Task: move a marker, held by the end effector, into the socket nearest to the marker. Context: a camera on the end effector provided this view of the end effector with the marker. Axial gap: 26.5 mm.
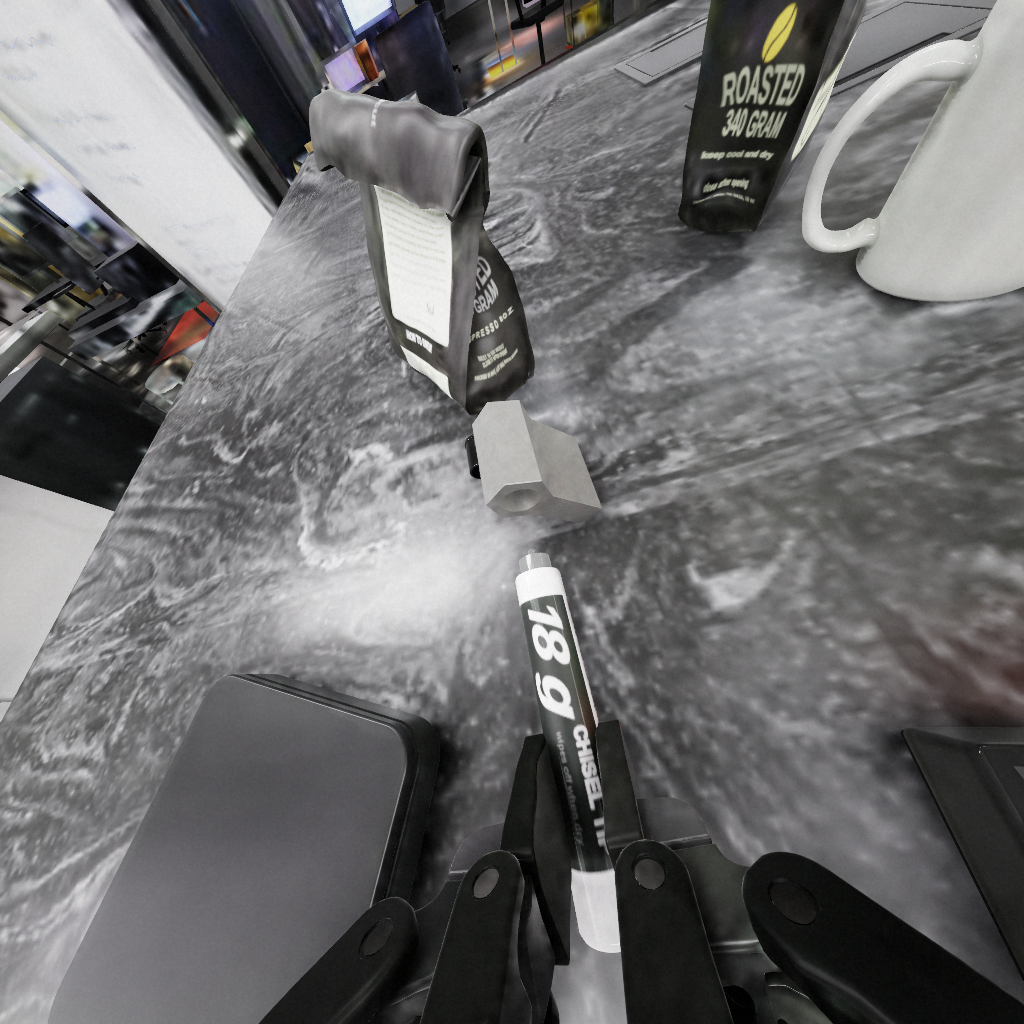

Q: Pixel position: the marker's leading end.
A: x=531, y=549
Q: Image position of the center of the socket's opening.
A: x=520, y=500
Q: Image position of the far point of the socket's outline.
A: x=522, y=510
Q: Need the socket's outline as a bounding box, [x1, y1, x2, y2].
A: [500, 489, 540, 511]
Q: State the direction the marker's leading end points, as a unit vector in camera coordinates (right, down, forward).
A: [-0.17, -0.85, 0.49]
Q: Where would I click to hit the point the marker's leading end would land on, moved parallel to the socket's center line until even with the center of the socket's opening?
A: x=519, y=495
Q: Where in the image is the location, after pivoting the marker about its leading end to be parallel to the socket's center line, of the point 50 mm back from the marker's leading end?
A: x=563, y=687
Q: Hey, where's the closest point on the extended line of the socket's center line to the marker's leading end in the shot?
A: x=532, y=553
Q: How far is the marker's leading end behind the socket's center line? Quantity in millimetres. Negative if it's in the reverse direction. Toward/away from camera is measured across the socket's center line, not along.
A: -4.9
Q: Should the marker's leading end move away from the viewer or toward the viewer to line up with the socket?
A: away
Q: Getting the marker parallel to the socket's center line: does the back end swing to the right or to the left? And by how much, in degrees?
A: 0°
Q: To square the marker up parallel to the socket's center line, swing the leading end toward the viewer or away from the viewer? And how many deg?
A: 0°
